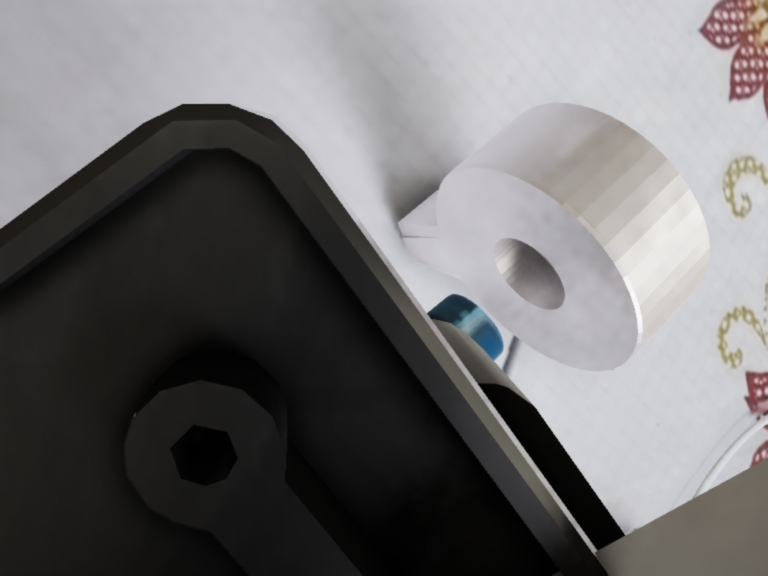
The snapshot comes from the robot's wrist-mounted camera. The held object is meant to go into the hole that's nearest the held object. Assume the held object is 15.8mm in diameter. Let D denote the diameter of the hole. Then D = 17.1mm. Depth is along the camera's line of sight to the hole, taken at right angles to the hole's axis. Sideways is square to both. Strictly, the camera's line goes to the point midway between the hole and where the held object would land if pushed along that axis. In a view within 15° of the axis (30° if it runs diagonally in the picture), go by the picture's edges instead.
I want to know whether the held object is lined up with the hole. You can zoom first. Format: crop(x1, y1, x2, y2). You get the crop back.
crop(390, 180, 610, 400)
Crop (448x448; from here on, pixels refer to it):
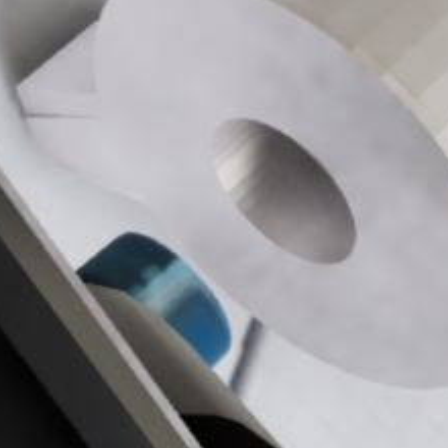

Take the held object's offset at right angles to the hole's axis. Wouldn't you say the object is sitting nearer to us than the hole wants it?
No

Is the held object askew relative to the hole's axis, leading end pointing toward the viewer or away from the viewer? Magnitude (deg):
2.0° toward

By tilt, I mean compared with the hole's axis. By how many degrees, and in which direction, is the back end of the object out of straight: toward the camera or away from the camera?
2.0°, away from the camera

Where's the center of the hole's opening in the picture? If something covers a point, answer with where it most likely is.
(281, 192)

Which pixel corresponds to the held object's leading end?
(173, 293)

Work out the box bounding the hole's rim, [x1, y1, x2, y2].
[211, 118, 355, 264]

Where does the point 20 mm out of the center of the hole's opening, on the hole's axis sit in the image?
(137, 328)

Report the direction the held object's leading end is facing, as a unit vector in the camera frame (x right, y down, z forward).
[0.72, -0.61, 0.33]

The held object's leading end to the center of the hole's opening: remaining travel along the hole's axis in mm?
13.7 mm

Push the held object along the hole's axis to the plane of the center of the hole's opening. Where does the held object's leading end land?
(268, 204)

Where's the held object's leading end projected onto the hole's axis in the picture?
(184, 283)
